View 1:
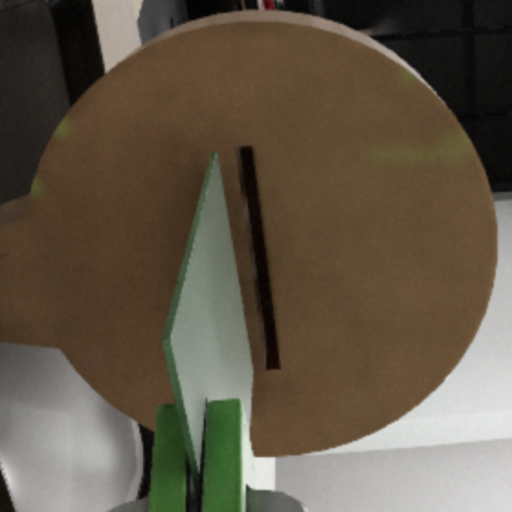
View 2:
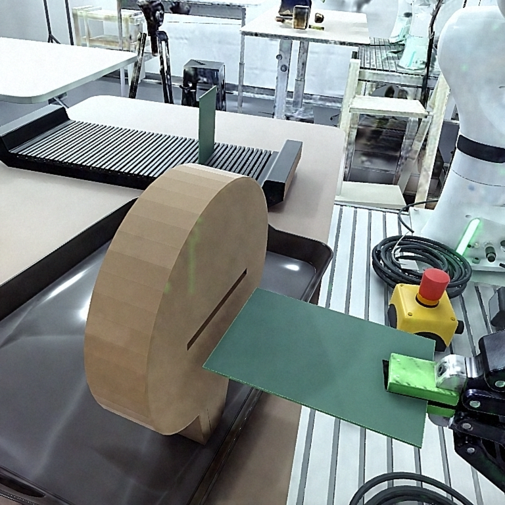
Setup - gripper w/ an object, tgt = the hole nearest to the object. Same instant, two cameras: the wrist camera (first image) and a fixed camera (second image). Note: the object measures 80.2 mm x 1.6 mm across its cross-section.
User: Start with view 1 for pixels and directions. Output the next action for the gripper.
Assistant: Shift the object 8 mm to the right and 3 mm further from the camera. Then push it straight in.
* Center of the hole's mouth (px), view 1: (259, 264)
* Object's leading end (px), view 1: (234, 267)
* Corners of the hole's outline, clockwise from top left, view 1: (234, 147), (251, 145), (280, 369), (265, 370)
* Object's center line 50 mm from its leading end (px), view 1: (225, 341)
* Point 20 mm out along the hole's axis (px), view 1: (257, 289)
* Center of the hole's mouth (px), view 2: (220, 305)
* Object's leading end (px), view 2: (232, 323)
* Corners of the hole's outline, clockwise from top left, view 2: (246, 267), (246, 274), (187, 351), (187, 344)
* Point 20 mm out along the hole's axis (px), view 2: (249, 314)
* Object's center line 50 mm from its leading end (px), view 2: (308, 348)
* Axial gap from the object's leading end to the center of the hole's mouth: 11 mm
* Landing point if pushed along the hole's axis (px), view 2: (216, 318)
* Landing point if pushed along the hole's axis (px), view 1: (236, 254)
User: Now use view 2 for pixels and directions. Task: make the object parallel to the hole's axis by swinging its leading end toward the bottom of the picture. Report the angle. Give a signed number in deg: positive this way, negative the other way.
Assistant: -1
